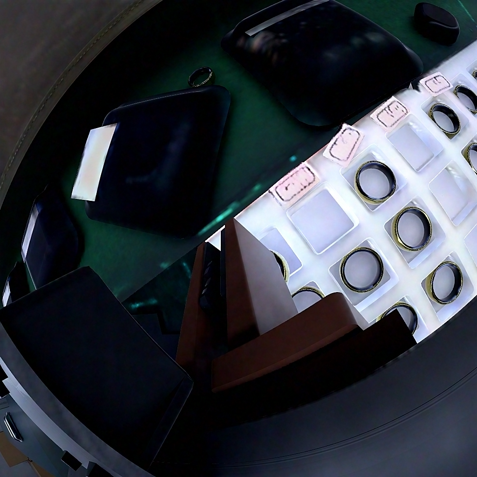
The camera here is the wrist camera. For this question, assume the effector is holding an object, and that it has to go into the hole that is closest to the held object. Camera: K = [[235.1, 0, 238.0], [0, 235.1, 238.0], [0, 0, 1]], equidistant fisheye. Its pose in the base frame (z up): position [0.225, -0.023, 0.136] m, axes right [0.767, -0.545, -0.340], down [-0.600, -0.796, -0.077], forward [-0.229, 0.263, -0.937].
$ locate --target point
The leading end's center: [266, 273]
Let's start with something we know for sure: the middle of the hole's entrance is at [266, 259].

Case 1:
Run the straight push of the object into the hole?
No. Swing the object's tail end 7 degrees right, pivoting on its leading end. Shift the object 2 mm left and 7 mm up in the image. Then push it straight in.
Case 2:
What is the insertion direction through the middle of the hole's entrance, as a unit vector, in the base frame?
[0.00, 0.00, -1.00]
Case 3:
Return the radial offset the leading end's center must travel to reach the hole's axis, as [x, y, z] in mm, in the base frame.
[2.5, 6.3, 0.0]
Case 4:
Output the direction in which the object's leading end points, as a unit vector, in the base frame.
[0.11, -0.07, -0.99]
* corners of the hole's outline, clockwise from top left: [231, 253], [272, 222], [303, 265], [260, 296]
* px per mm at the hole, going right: 1.9
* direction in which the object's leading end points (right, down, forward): [0.46, 0.07, 0.89]
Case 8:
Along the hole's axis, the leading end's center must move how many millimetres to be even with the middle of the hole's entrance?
Can't tell exactly when looking along the axis: roughly 0 to 13 mm. A side view would settle it.
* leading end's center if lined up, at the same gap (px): [263, 259]
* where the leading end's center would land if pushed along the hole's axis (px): [269, 272]
